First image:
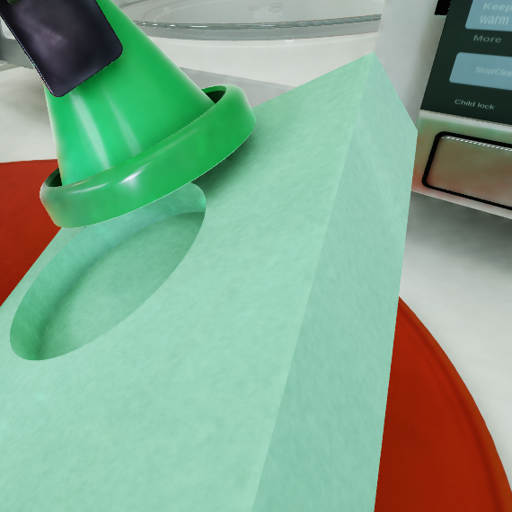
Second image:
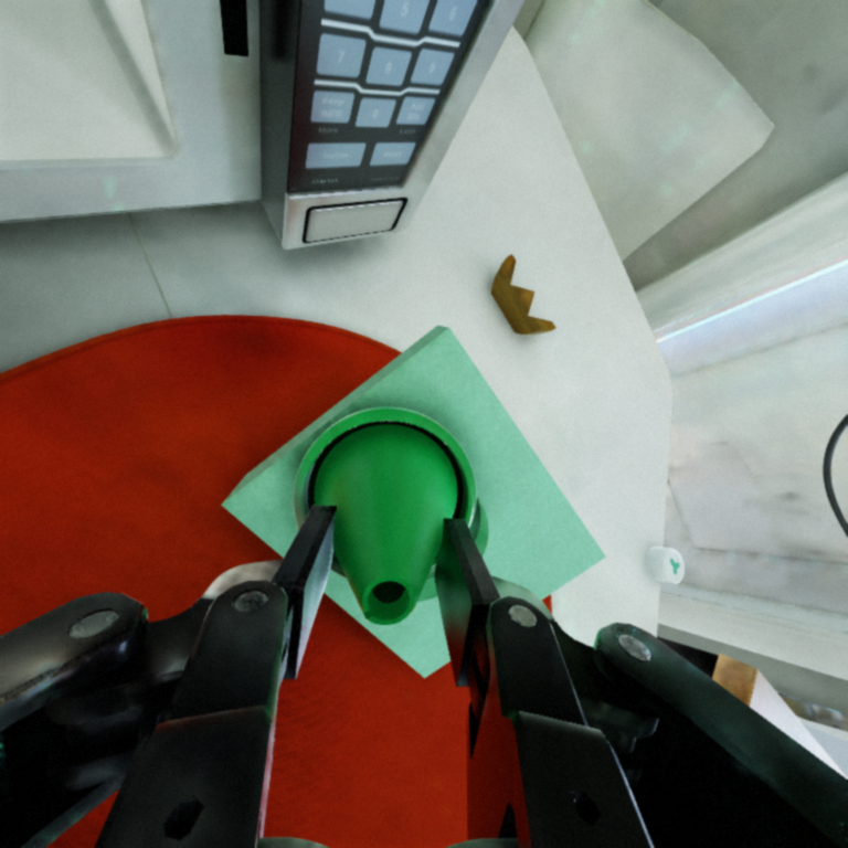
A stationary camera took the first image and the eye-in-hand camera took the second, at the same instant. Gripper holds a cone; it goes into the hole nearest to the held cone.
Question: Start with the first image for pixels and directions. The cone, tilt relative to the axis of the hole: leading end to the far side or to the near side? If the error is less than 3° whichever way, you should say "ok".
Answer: ok

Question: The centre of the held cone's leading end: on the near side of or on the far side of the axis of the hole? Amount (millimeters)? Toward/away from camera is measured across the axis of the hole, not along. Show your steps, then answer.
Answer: The first image: leading end at x=148, y=168, hole at x=100, y=261
The second image: leading end at x=387, y=492, hole at x=412, y=540
Let g be the gap along the axis, d the offset away from the first image's camera, and s the offset to the right in the first image
s ≈ 29.8 mm
In the first image it looks 12.3 mm out along the axis: 0.93 g + 0.37 d - 0.04 s = 12.3
In the second image it looks -7.3 mm across the axis (right is positive): -0.98 d + 0.22 s = -7.3
Solving: g = 8.9 mm, d = 14.1 mm
Answer: far side, 14.1 mm

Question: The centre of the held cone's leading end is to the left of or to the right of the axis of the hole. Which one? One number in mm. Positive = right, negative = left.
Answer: +29.8

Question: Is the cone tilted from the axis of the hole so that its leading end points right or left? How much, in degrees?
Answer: left, 10°
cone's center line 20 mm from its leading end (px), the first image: x=119, y=112
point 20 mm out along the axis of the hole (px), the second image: x=417, y=571
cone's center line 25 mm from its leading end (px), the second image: x=387, y=516
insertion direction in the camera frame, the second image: [-0.12, -0.31, 0.94]
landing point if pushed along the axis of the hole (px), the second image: x=387, y=481
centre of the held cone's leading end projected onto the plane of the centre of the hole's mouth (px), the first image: x=164, y=189
